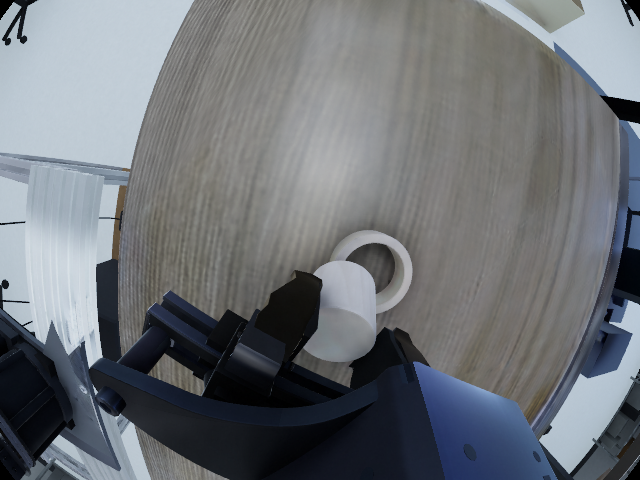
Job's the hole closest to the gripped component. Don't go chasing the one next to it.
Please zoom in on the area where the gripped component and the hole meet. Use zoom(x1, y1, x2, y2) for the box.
zoom(190, 180, 430, 420)
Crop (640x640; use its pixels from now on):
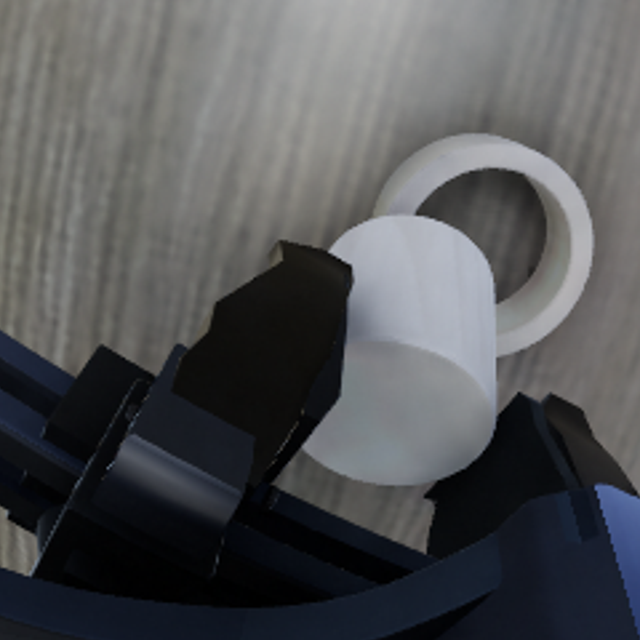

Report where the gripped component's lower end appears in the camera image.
(406, 289)

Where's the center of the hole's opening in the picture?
(489, 256)

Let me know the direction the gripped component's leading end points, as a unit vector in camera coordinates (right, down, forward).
[0.16, -0.43, 0.89]

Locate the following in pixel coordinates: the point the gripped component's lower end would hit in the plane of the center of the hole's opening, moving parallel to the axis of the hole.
(399, 273)

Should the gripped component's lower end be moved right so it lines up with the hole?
yes

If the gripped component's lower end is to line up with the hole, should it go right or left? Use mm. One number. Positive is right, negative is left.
+16.3

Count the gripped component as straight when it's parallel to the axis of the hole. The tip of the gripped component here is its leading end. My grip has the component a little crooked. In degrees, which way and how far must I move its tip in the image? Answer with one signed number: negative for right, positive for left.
12.0°

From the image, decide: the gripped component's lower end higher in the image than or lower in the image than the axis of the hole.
lower

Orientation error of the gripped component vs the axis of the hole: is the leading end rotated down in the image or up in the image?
up

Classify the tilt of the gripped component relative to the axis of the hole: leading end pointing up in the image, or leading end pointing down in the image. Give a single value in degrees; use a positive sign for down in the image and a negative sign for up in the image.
-17.3
